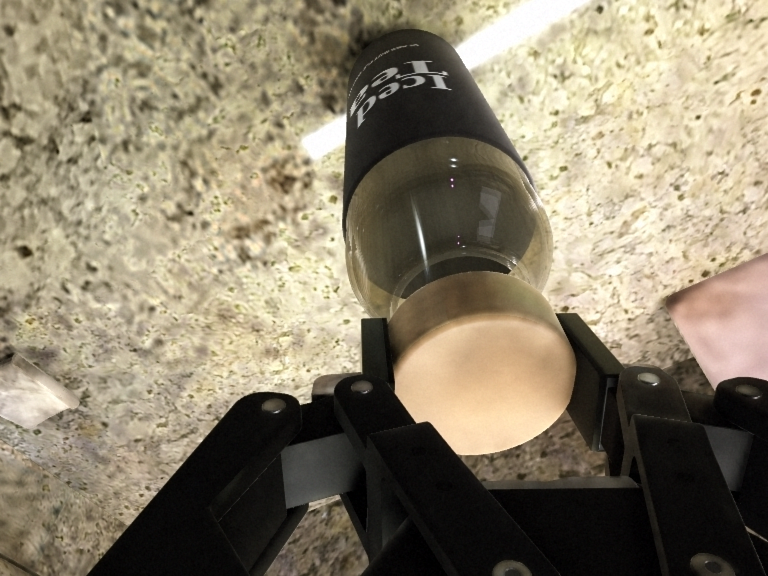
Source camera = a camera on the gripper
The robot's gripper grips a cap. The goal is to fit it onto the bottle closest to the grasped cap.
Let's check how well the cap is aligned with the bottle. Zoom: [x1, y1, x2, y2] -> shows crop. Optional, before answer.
[320, 200, 610, 490]
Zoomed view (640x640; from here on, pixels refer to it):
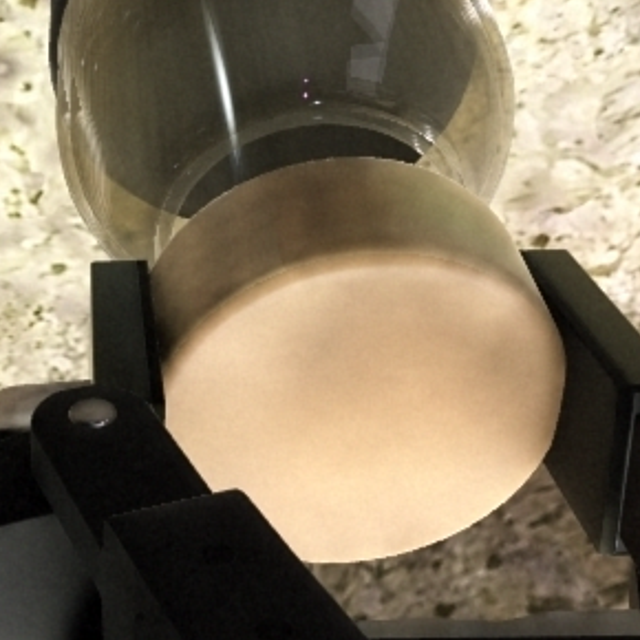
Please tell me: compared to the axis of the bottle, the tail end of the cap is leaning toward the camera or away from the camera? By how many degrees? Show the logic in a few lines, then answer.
If it were straight, the cap would be seen about 41° from end-on
It's seen about 40° from end-on
Its tail end leans 41 - 40 = 1° toward the camera, so its leading end points away from the camera
Answer: Toward, 1°
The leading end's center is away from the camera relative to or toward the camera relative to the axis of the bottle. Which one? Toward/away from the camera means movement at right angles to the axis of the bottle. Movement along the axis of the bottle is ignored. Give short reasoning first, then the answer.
Leading end at x=328, y=312, bottle at x=313, y=246
Gap along the axis ≈ 3.3 mm
Pushed straight on, it lands at x=324, y=296
Its miss has a component of 51.4 px away from the camera
Scale that way ≈ 5.95 px/mm
Offset = 51.4 / 5.95 = 8.6 mm
Answer: Away
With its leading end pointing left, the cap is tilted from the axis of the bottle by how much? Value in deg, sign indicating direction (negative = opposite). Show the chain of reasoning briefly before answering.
Leading end at x=328, y=312
20 mm back along its center line: x=357, y=418
If it were straight, that would be at x=355, y=421
The difference has a component of 2.6 px right
At about 8.56 px/mm, that's 2.6 / 8.56 = 0.3 mm
Its tail end leans asin(0.3 / 20) = 1° that way, so its leading end points left
Answer: 1
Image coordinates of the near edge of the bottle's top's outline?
x=280, y=114
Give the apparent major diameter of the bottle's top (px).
321 px
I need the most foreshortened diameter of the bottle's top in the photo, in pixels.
251 px
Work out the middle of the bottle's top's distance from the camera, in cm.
16.8 cm
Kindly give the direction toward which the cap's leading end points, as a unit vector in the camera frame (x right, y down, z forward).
[-0.05, -0.55, 0.84]
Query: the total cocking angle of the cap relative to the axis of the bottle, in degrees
2°
